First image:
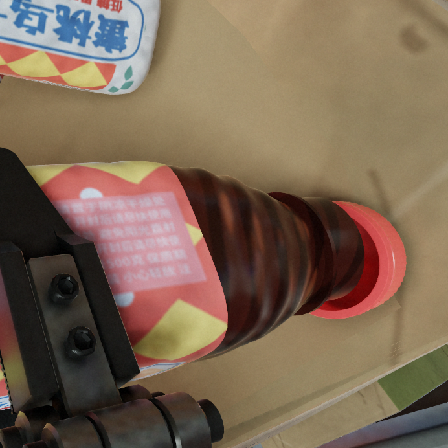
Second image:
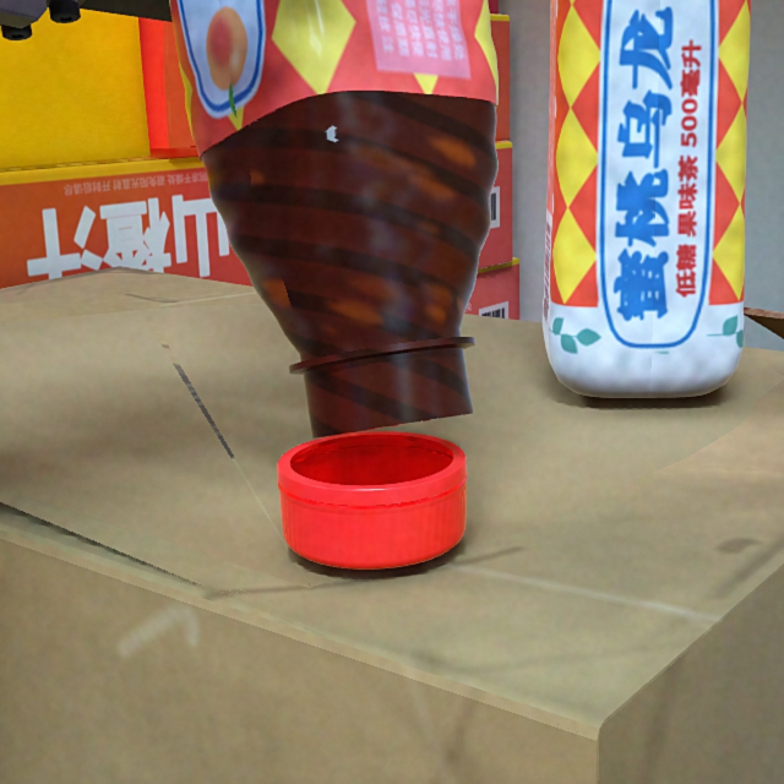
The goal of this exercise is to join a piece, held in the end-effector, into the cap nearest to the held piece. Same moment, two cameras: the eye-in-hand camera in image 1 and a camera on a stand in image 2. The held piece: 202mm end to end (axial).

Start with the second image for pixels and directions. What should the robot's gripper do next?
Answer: Swing the piece's rear end 7° to the right and 17° toward the viewer, pivoting on its leading end. Shift the piece 5 mm to the left and 1 mm away from the viewer. Then slide it straight in.
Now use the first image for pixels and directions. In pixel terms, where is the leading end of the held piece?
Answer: (317, 248)
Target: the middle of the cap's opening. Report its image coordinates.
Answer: (322, 259)
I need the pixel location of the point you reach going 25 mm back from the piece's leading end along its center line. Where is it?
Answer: (256, 256)
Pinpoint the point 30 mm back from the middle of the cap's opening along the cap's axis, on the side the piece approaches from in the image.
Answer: (276, 266)
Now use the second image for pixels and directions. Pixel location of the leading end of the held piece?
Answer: (393, 426)
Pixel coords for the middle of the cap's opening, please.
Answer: (371, 458)
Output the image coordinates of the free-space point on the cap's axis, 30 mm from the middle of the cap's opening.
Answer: (366, 318)
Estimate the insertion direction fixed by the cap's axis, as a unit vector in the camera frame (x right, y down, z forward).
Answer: [0.03, 0.97, 0.25]
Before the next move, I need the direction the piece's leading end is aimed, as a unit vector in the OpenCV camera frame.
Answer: [0.15, 0.99, -0.04]
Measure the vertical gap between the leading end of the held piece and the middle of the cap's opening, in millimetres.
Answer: 7
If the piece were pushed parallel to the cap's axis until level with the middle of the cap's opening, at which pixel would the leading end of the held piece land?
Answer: (394, 459)
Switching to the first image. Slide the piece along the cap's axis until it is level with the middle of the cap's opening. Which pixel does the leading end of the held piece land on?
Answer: (327, 246)
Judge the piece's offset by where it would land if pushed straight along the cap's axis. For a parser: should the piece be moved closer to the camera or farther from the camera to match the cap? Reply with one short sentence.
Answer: It should be moved farther from the camera.
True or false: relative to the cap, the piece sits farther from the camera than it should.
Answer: False
